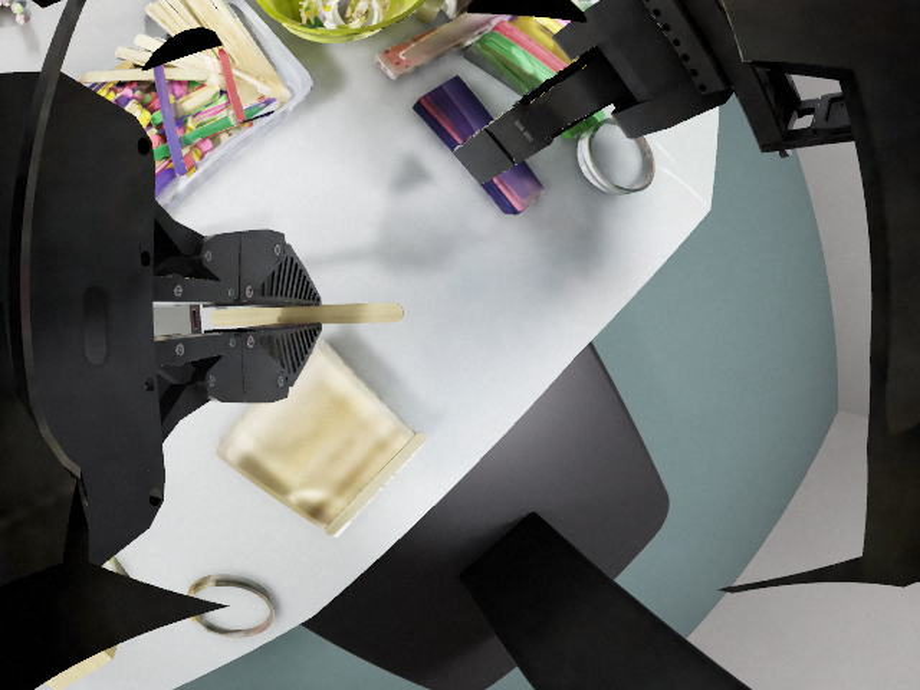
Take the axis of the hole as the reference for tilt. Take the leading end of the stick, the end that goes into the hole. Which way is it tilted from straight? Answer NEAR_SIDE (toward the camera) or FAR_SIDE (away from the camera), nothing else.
NEAR_SIDE
